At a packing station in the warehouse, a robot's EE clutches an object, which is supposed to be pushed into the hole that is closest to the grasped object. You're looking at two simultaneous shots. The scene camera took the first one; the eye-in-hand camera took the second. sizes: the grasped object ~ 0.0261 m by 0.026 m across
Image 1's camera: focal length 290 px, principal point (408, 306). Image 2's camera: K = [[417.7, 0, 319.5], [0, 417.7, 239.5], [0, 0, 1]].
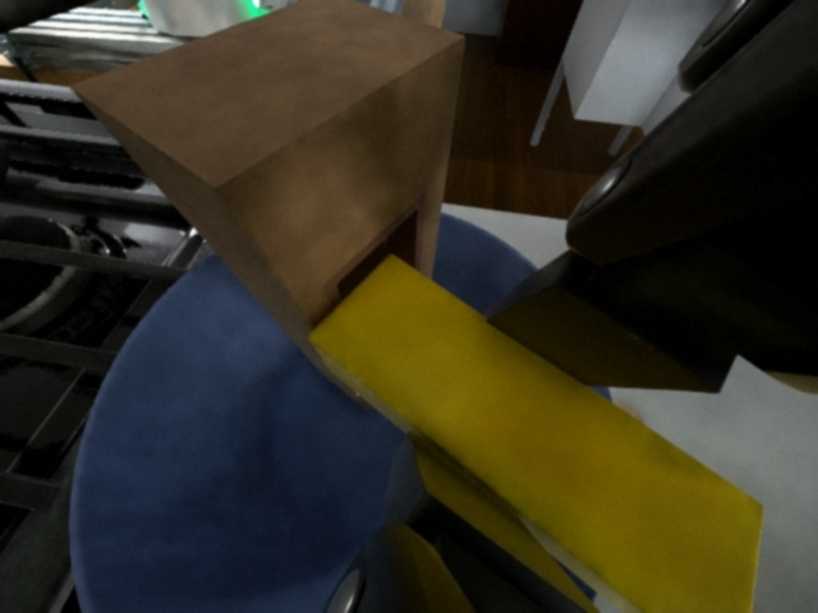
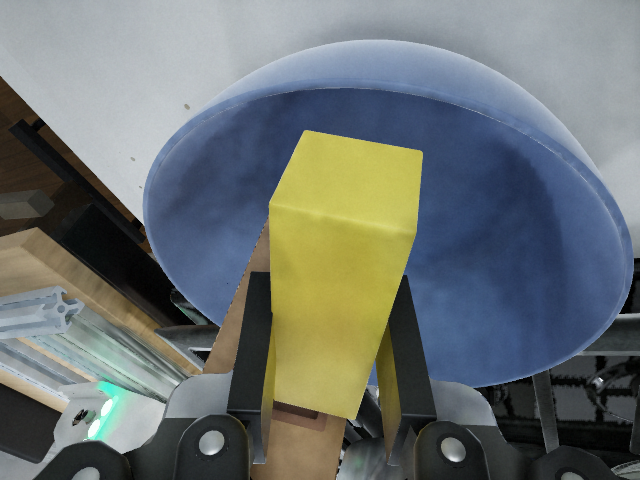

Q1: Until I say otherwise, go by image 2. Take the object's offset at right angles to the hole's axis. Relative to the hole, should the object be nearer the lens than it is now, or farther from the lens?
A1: Farther
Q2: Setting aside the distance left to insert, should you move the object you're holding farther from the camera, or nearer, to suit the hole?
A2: Farther
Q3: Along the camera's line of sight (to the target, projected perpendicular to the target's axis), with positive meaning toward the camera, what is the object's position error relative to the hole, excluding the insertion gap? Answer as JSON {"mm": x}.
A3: {"mm": 1.5}
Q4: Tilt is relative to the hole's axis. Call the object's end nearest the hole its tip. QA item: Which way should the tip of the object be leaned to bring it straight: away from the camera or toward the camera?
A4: The tip should be leaned 5° away from the camera.
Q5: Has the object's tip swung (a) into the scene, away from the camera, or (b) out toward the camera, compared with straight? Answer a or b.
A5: b
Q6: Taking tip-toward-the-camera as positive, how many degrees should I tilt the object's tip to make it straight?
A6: -5 degrees
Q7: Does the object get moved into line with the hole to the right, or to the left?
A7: left
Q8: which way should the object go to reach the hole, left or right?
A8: left
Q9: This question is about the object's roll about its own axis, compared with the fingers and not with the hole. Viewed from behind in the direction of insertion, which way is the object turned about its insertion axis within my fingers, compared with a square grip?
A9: Clockwise
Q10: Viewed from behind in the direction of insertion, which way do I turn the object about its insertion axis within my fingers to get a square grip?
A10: Anticlockwise
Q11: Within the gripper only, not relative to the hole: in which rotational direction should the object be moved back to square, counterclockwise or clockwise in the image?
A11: Counterclockwise
